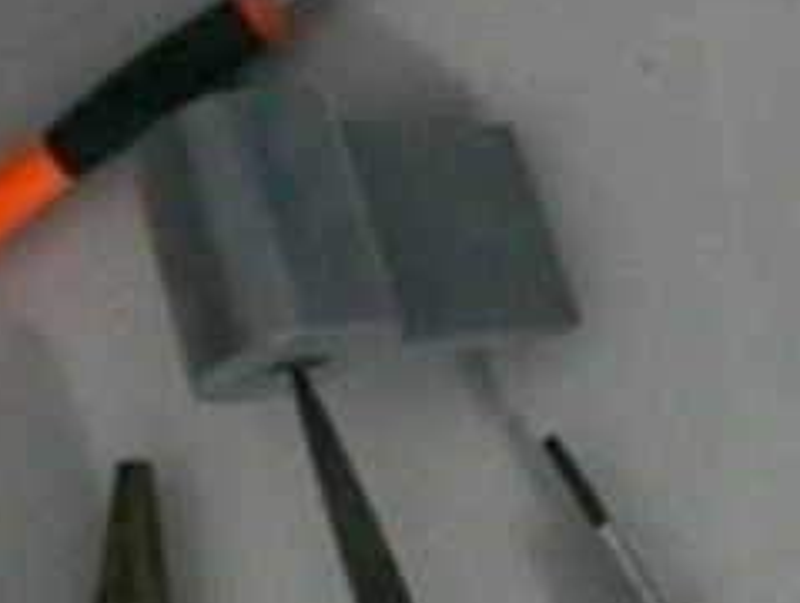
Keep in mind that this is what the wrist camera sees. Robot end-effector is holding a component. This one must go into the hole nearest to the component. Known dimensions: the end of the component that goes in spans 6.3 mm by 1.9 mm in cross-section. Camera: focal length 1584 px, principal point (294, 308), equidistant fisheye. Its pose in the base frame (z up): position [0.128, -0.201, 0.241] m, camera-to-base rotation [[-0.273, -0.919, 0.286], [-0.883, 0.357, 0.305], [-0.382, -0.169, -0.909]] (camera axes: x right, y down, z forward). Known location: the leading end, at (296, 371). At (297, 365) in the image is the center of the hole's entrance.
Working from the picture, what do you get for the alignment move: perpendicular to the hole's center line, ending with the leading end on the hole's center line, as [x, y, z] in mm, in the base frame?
[0.0, 1.5, -5.4]

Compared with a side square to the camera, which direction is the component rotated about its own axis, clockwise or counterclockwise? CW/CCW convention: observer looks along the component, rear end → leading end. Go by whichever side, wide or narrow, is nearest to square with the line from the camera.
clockwise

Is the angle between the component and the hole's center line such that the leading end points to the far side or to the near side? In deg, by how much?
9° to the far side

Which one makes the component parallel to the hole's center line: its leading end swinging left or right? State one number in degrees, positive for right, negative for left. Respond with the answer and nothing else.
4

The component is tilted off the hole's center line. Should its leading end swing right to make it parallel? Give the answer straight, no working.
yes

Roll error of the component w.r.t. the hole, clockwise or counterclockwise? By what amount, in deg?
Hard to tell from this view: probably between 18° clockwise and 15° counterclockwise. A closer look or another angle would help.

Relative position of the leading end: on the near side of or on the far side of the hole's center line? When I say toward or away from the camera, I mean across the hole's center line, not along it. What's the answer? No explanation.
near side

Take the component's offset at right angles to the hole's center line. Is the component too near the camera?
Yes
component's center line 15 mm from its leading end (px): (334, 470)
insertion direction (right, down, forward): [-0.27, -0.92, 0.29]
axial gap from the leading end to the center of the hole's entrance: 2 mm
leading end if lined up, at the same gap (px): (302, 380)
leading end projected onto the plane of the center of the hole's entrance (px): (292, 355)
